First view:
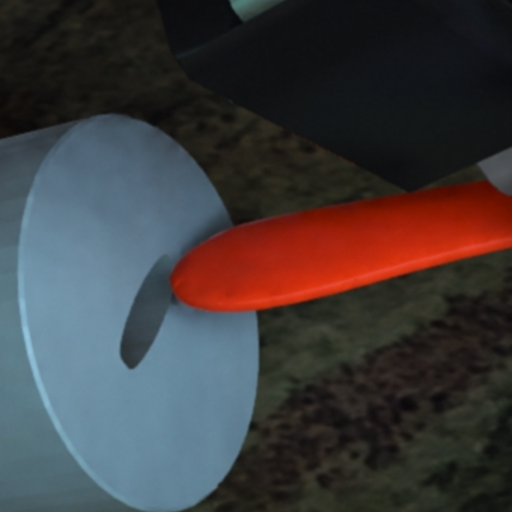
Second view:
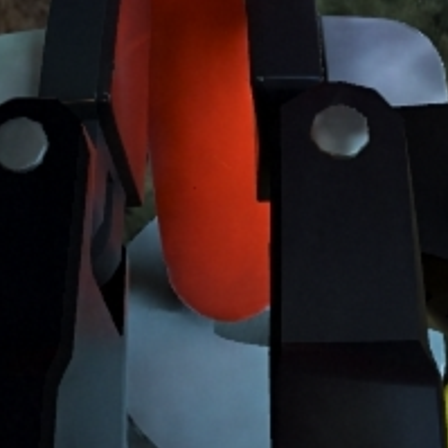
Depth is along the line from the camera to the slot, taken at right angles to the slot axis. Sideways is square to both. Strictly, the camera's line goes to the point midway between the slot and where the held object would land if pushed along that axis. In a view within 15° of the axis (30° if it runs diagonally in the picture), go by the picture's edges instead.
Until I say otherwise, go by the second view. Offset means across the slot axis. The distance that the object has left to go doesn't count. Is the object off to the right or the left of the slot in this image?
The left

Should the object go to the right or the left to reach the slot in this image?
The right

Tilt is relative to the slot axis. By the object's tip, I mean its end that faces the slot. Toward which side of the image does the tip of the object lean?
Right

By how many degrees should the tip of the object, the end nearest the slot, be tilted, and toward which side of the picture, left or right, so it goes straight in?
17° to the left

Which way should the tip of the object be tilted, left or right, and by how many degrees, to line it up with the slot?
Left, 17 degrees

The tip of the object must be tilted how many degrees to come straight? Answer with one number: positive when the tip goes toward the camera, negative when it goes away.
-5°

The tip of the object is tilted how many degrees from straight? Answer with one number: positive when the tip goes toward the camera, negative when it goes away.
+5°

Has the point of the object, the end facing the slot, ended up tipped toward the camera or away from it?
Toward the camera
